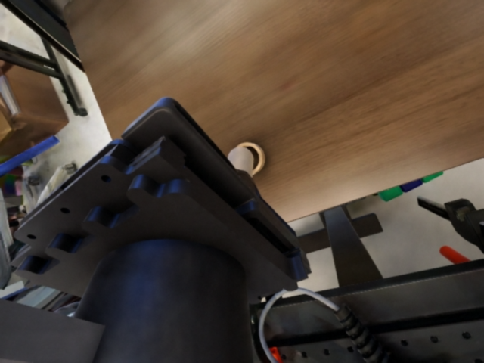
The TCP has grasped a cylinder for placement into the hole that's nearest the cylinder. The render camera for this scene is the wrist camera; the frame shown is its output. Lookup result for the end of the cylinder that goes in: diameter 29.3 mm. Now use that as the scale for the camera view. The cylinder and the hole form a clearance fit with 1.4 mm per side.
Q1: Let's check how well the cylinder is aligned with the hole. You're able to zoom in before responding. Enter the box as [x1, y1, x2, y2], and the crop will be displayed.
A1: [200, 110, 300, 210]
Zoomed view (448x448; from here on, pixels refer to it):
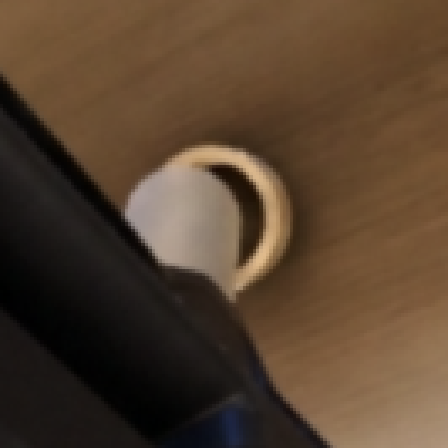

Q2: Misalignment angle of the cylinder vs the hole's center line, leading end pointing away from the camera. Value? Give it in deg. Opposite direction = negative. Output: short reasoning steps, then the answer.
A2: Leading end at (183, 219)
20 mm back along its center line: (177, 251)
If it were straight, that would be at (156, 219)
The difference has a component of 18.5 px toward the camera
At about 3.96 px/mm, that's 18.5 / 3.96 = 4.7 mm
Its back end leans asin(4.7 / 20) = 14° that way, so its leading end points away from the camera
Final answer: 14

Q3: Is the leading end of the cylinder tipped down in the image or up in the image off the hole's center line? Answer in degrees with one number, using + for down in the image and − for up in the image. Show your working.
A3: Leading end at (183, 219)
20 mm back along its center line: (177, 251)
If it were straight, that would be at (156, 219)
The difference has a component of 31.6 px down in the image
At about 4.23 px/mm, that's 31.6 / 4.23 = 7.5 mm
Its back end leans asin(7.5 / 20) = 22° that way, so its leading end points up in the image
Final answer: -22

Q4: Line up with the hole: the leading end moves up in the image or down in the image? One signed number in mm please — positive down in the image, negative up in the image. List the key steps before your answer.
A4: Leading end at (183, 219), hole at (208, 219)
Gap along the axis ≈ 21.4 mm
Pushed straight in, it lands at (208, 220)
Its miss has a component of 0.2 px down in the image
Scale that way ≈ 3.62 px/mm
Offset = 0.2 / 3.62 = 0.1 mm
Final answer: -0.1

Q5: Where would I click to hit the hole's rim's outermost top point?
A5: (209, 160)

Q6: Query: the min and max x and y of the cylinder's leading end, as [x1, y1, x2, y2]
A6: [127, 165, 240, 271]

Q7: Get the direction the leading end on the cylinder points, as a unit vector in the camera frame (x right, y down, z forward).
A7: [0.07, -0.47, 0.88]

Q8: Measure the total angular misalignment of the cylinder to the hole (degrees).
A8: 26
